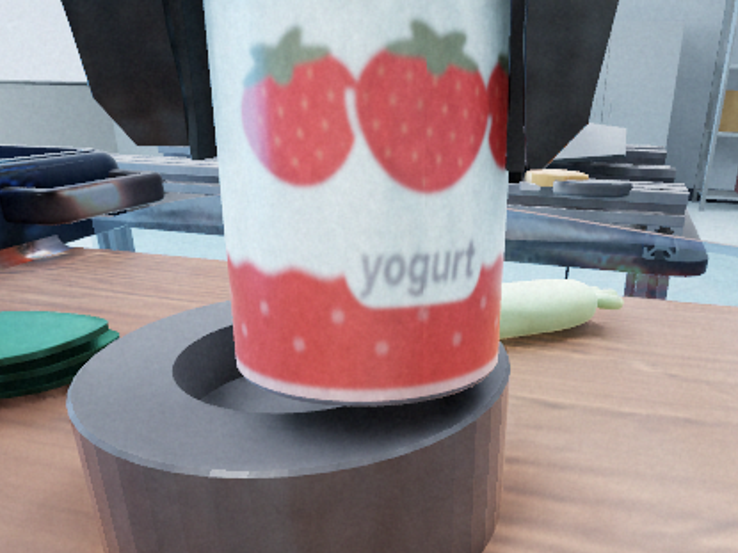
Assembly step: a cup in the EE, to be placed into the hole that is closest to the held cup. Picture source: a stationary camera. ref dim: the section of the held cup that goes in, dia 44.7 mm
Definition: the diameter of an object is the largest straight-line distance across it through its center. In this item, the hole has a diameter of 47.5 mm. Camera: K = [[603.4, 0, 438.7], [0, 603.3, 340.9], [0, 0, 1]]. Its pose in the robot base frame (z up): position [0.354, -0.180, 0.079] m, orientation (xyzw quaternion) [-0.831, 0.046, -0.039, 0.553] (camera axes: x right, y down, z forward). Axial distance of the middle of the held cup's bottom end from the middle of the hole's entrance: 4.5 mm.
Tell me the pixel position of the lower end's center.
[370, 356]

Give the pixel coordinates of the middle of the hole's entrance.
[303, 353]

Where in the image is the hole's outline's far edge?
[305, 312]

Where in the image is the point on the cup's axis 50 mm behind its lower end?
[365, 43]

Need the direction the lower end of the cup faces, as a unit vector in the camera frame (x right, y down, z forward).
[-0.02, 0.95, 0.30]

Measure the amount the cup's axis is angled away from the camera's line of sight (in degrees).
71 degrees

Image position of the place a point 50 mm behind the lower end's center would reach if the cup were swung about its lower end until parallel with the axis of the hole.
[360, 39]

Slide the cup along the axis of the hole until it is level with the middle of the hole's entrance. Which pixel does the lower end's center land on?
[371, 379]

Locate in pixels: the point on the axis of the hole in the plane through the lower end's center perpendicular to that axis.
[301, 331]

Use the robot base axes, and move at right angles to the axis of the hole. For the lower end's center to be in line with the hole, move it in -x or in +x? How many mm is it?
-x, 13 mm

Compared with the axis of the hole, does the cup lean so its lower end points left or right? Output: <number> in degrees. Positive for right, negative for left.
-1

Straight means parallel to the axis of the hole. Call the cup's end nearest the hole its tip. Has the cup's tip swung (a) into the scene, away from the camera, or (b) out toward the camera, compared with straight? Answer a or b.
b

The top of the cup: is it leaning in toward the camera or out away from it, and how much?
Out away from the camera, 5 degrees

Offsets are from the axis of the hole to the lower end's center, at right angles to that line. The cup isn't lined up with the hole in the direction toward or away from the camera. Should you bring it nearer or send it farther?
Farther

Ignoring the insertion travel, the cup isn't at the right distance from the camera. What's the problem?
It's too close to the camera.

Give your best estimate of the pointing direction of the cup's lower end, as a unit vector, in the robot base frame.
[-0.02, -0.09, -1.00]

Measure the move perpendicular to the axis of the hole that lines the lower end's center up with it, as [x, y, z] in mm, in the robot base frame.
[-13.0, 13.0, 0.0]

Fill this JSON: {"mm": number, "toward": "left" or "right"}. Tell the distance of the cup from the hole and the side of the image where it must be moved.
{"mm": 12, "toward": "left"}

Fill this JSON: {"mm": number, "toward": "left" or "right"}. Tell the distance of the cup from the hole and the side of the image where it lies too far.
{"mm": 12, "toward": "right"}

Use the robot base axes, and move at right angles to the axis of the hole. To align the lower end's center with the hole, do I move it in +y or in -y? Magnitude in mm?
+y, 13 mm
